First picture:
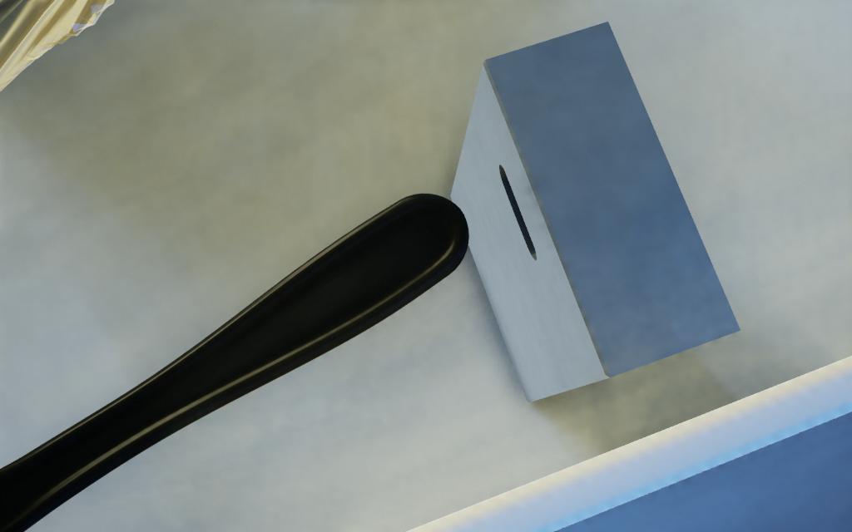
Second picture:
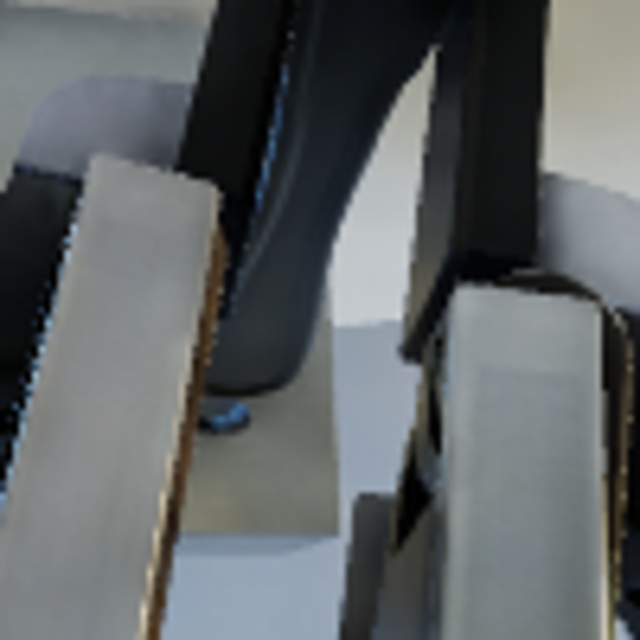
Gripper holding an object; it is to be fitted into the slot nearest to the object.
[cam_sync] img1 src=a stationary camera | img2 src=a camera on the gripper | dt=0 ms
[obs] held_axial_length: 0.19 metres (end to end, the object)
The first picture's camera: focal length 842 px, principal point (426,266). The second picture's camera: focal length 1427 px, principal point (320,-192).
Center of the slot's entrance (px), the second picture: (190,413)
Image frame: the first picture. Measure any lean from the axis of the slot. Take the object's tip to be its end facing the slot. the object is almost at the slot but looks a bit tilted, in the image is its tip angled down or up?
its tip is angled up.
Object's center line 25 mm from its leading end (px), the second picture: (250,340)
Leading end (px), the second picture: (235,391)
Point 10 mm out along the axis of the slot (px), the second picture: (208,401)
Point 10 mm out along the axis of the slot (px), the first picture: (472,227)
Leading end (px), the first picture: (461,211)
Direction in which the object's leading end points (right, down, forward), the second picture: [-0.13, 0.62, 0.77]
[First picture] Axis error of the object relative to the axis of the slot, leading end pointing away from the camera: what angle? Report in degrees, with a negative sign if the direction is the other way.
-2
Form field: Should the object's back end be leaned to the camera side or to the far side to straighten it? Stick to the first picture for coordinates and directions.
The back end should be leaned 2° to the camera side.
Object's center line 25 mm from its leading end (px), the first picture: (363,276)
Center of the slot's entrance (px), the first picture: (517,212)
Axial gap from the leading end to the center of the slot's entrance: 10.8 mm
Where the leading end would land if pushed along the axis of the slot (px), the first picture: (508,196)
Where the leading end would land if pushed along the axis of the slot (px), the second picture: (214,404)
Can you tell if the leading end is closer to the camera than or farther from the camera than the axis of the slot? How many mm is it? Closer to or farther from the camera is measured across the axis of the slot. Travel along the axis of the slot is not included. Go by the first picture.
2.6 mm farther
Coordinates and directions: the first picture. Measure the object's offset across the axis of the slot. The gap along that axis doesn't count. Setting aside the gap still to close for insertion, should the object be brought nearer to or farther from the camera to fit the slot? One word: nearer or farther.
nearer
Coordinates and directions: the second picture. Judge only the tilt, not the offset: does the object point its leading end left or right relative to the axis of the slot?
Right
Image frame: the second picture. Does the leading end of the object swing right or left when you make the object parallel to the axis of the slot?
Left
